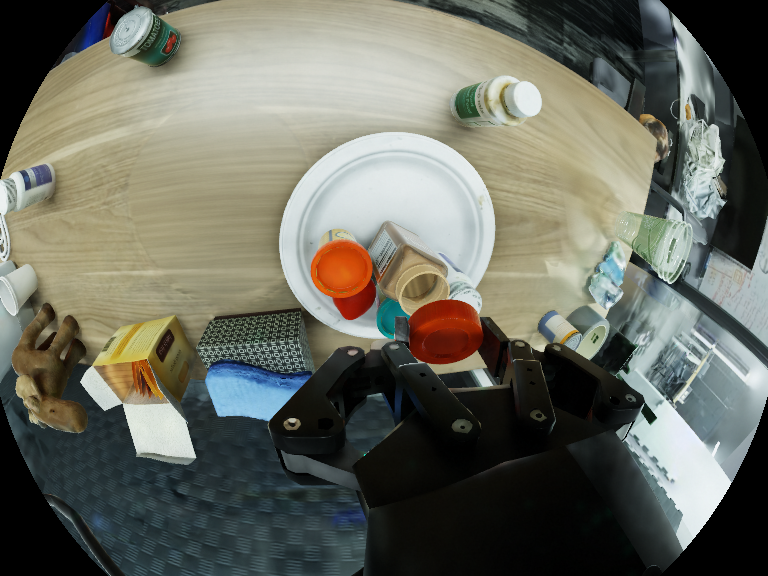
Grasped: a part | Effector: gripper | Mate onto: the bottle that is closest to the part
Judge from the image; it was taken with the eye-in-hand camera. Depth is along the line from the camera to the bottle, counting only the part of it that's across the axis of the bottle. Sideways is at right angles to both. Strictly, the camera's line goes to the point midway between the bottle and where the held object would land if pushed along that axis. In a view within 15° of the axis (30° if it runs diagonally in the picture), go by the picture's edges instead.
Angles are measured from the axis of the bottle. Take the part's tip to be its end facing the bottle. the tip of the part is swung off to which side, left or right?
right
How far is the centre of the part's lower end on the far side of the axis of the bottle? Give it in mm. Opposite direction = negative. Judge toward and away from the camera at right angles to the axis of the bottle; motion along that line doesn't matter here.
2.2
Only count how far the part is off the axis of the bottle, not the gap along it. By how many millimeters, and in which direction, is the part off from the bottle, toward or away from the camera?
2.2 mm away from the camera
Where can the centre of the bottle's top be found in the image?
(425, 295)
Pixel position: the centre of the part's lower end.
(443, 325)
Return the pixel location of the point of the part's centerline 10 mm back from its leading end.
(445, 338)
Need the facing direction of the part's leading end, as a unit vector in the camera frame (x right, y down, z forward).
[0.01, -0.65, 0.76]
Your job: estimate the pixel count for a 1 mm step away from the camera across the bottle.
1.2
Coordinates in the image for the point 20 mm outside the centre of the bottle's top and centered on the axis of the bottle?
(435, 311)
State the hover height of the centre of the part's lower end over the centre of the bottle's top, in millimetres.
32.8
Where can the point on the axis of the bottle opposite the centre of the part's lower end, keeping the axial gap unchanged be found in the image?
(442, 322)
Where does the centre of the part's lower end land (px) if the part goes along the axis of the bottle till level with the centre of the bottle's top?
(425, 298)
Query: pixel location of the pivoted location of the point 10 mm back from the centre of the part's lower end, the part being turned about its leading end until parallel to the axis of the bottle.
(449, 335)
